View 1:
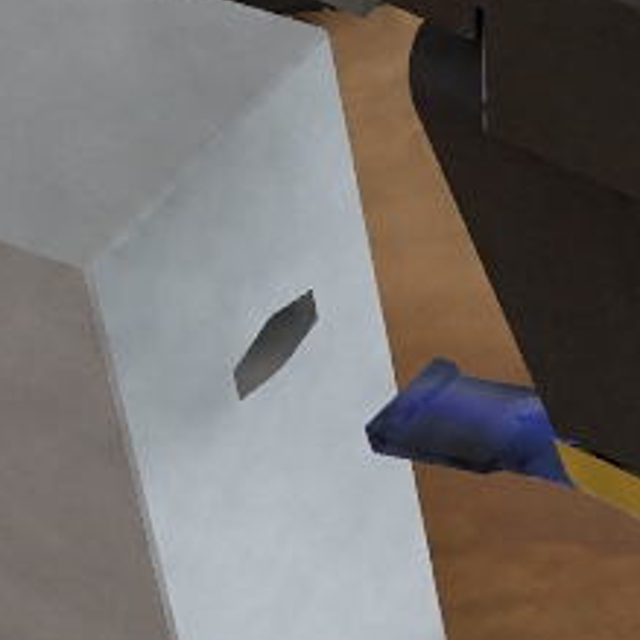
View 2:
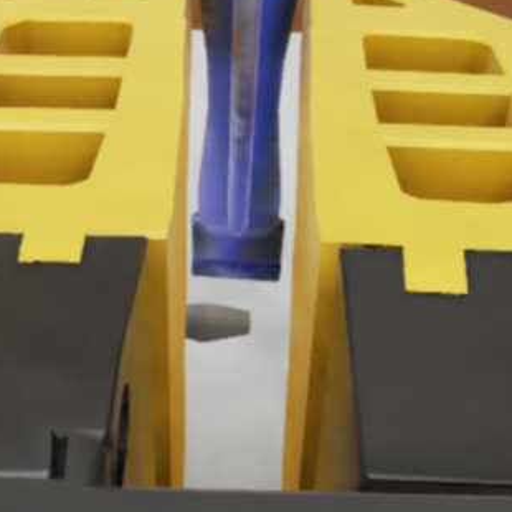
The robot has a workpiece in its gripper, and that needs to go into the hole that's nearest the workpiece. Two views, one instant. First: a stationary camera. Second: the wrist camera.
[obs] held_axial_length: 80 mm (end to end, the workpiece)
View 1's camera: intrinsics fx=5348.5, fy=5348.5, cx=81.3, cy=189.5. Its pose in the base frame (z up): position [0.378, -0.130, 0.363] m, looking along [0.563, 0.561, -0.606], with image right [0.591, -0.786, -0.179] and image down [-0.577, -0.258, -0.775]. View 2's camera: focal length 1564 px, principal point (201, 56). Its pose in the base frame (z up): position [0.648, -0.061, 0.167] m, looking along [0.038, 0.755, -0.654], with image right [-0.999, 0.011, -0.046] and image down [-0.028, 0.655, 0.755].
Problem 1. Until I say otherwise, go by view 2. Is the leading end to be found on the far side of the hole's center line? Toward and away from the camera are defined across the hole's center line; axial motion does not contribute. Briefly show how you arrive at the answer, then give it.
View 2: leading end at (236, 269), hole at (204, 322)
View 1: leading end at (403, 403), hole at (275, 342)
Let g be the gap along the axis, d the offset away from view 2's camera, and s the offset to the right in view 2
s ≈ 4.2 mm
In view 2 it looks 6.7 mm out along the axis: 0.52 g + 0.85 d - 0.02 s = 6.7
In view 1 it looks 12.4 mm out along the axis: 0.85 g + 0.41 d - 0.33 s = 12.4
Solving: g = 17.5 mm, d = -2.8 mm
Answer: No
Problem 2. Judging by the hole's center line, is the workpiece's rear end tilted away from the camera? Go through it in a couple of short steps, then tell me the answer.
If it were straight, the workpiece would be seen about 33° from end-on
It's seen about 24° from end-on
Its rear end leans 33 - 24 = 9° towards the camera, so its leading end points away from the camera
Answer: No
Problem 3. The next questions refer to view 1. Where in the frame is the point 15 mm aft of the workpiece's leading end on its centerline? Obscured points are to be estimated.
(538, 433)
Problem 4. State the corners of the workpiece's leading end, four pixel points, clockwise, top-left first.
(361, 426), (436, 354), (444, 381), (370, 454)
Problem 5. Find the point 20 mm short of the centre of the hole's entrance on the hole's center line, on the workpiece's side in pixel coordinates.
(457, 404)
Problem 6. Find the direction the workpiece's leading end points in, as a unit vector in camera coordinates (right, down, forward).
[-0.74, -0.14, 0.66]
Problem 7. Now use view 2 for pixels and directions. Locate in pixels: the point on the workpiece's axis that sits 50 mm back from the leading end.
(245, 64)
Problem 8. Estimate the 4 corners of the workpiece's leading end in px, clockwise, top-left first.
(193, 255), (280, 261), (279, 283), (191, 276)
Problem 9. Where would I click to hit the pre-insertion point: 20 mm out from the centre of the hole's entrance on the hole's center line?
(203, 240)
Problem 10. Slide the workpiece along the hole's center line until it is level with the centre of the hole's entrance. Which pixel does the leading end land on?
(235, 340)
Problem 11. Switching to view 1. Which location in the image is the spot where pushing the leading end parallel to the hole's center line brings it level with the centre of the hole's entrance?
(243, 349)
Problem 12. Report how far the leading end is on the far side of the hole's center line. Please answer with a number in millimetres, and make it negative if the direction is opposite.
-4.8
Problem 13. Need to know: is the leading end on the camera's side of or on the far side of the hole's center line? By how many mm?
Camera's side, 4.8 mm
